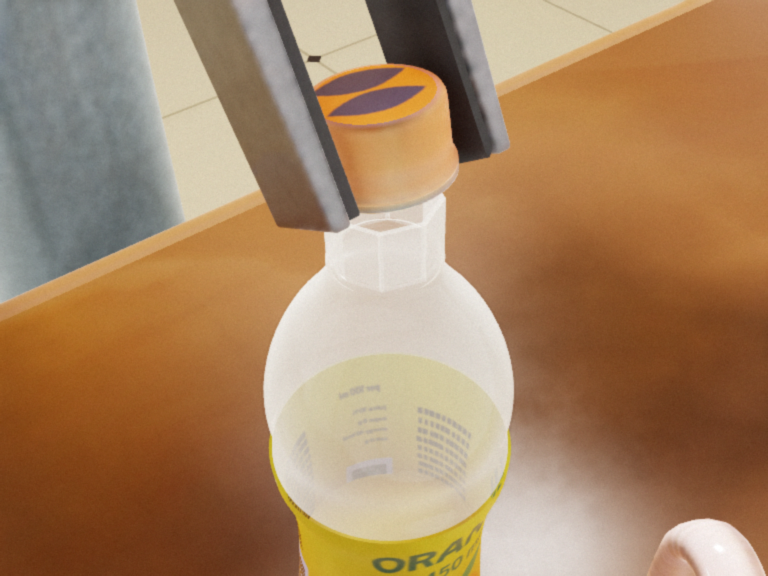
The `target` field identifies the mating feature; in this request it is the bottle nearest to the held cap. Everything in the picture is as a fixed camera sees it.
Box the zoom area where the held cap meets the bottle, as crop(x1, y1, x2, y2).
crop(240, 20, 490, 270)
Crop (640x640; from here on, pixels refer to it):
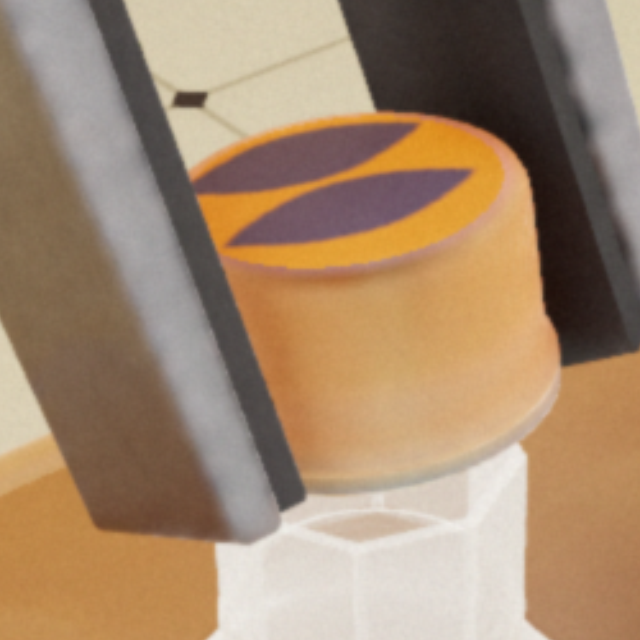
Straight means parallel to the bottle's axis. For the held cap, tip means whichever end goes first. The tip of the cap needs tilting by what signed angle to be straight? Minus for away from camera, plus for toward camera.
-4°
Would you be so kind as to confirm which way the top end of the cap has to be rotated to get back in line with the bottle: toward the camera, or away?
Toward
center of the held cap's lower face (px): (367, 393)
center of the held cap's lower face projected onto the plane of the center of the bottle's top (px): (370, 455)
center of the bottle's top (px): (366, 452)
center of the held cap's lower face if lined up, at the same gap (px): (363, 390)
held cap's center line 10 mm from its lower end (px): (354, 293)
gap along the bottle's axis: 0.0067 m
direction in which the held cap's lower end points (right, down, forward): [0.11, 0.79, 0.61]
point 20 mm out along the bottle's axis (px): (358, 260)
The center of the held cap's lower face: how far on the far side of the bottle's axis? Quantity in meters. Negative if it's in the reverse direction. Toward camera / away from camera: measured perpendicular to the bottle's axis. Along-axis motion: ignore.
-0.0004
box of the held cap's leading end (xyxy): [176, 297, 560, 501]
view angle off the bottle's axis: 54 deg
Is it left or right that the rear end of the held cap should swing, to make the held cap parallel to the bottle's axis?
right
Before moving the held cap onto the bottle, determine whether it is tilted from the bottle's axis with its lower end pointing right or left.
right
